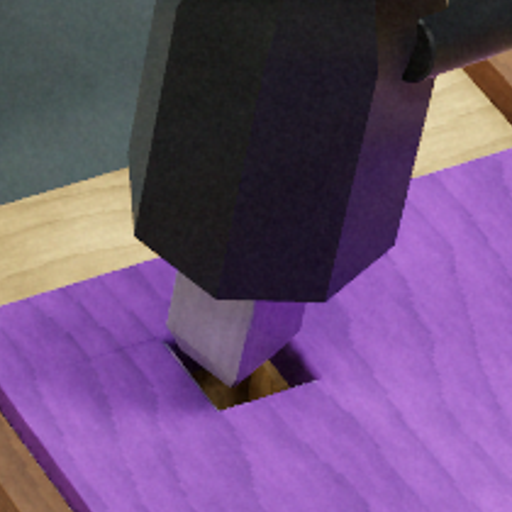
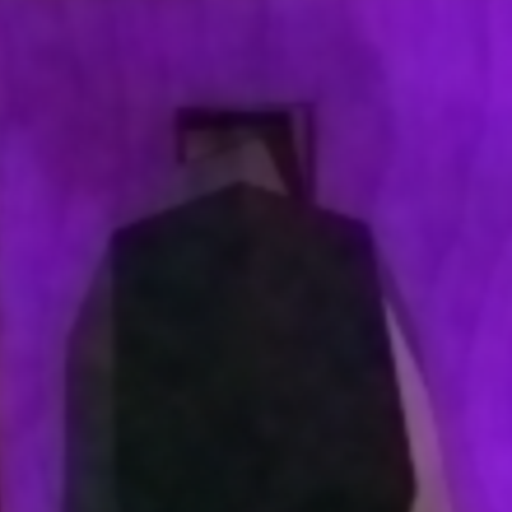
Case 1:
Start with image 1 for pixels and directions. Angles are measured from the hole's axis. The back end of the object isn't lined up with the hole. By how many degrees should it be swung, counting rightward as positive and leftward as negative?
-6°
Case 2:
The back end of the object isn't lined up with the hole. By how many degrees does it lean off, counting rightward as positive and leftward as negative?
+6°
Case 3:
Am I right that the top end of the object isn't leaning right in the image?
No
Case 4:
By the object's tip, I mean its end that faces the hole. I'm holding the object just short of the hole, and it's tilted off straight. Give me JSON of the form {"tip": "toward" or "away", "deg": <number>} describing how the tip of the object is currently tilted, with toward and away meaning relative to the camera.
{"tip": "away", "deg": 10}
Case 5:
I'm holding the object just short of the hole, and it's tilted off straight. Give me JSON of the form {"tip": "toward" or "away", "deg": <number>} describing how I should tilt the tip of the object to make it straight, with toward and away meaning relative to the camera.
{"tip": "toward", "deg": 10}
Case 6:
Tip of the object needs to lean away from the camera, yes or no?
No
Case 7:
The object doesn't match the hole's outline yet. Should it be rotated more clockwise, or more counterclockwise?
It should be rotated more clockwise.
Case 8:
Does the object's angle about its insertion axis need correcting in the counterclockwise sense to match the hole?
No.
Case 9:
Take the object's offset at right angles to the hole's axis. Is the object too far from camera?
No
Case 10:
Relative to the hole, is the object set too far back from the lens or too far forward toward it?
Too far forward toward the lens, 1.0 mm.
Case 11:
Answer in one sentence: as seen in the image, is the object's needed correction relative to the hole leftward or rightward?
Its needed correction is rightward.
